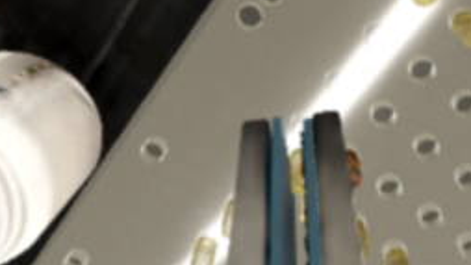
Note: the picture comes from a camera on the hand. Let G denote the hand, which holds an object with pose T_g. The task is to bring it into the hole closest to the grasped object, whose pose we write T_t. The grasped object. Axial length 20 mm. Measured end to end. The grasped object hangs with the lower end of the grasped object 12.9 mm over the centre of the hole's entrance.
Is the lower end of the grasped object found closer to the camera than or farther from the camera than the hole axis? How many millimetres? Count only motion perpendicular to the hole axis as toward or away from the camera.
Farther, 2.4 mm
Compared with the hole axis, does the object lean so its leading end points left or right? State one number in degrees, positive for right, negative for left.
0
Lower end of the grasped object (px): (300, 155)
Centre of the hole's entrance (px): (302, 128)
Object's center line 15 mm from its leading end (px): (299, 178)
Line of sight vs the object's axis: 21°
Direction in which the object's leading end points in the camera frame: [0.05, -0.40, 0.92]
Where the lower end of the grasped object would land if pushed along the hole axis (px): (301, 136)
